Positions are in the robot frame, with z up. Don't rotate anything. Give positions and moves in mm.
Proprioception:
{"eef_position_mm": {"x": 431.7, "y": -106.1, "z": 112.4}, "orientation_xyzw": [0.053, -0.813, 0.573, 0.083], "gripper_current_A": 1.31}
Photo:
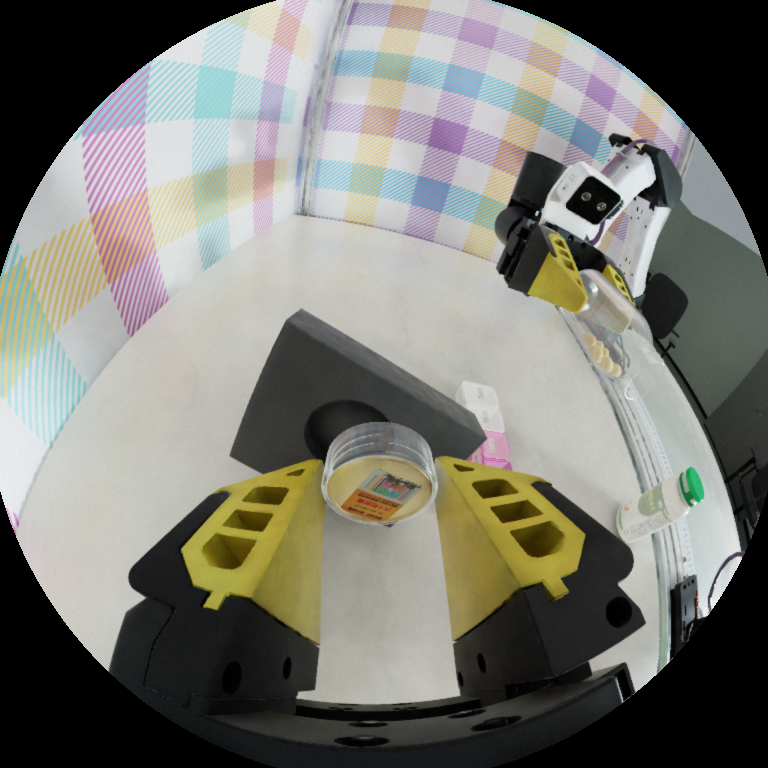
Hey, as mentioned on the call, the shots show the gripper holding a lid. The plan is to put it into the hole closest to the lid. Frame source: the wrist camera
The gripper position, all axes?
{"x": 431.7, "y": -106.1, "z": 112.4}
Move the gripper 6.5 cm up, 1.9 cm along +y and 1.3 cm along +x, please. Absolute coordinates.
{"x": 444.7, "y": -87.1, "z": 177.4}
